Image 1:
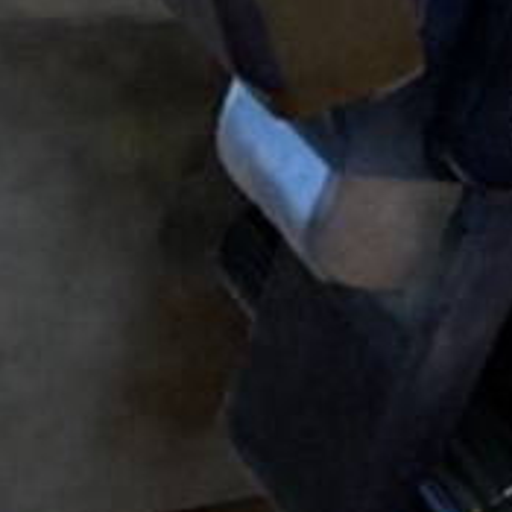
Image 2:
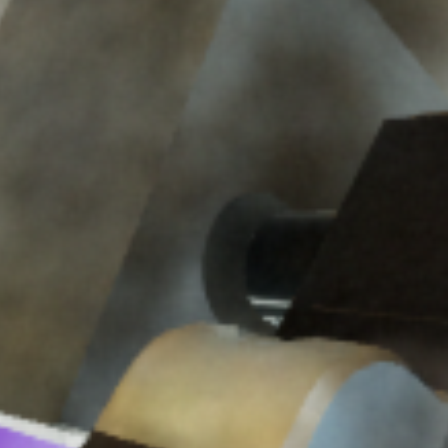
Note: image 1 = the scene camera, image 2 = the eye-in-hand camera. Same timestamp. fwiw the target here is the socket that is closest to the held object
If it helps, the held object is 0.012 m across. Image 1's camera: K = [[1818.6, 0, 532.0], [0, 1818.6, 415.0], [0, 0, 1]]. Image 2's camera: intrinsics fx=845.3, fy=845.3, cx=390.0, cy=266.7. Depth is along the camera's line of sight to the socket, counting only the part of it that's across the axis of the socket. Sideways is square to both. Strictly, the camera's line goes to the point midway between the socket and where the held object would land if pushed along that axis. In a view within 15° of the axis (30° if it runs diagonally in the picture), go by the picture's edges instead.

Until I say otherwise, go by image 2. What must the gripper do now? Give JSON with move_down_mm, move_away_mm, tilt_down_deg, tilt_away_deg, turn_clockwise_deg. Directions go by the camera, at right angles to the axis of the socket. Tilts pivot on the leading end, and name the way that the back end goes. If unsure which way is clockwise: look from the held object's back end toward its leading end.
{"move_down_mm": -0.2, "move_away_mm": 1.5, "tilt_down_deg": 0, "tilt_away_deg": 1, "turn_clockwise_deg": 0}
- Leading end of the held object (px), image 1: (271, 243)
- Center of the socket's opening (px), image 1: (236, 222)
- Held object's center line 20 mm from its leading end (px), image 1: (370, 365)
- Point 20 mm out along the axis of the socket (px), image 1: (328, 341)
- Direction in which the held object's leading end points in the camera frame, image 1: [-0.53, -0.61, 0.58]
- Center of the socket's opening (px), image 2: (259, 266)
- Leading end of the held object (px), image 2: (283, 269)
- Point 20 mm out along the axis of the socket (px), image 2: (407, 273)
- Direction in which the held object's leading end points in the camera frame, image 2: [-0.81, -0.03, 0.59]
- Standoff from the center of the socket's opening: 5.1 mm
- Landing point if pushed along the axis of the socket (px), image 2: (249, 267)
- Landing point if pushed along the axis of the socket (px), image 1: (249, 214)
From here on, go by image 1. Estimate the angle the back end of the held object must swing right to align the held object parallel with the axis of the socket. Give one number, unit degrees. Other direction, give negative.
-0.6
